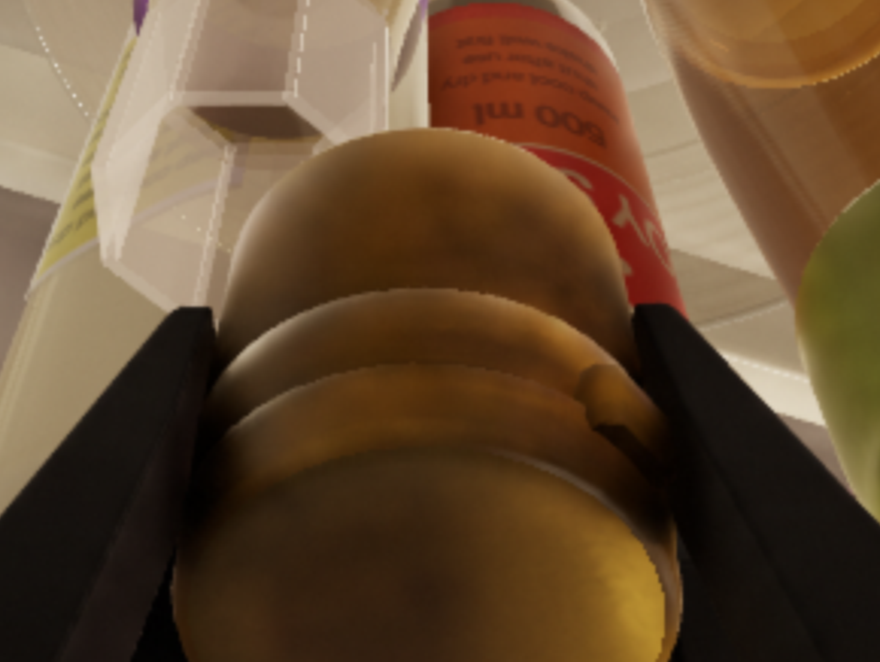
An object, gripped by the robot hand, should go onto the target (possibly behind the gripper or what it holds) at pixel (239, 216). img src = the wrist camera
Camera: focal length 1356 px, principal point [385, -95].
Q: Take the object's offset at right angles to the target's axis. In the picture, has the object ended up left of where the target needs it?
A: No
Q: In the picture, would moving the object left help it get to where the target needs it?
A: Yes
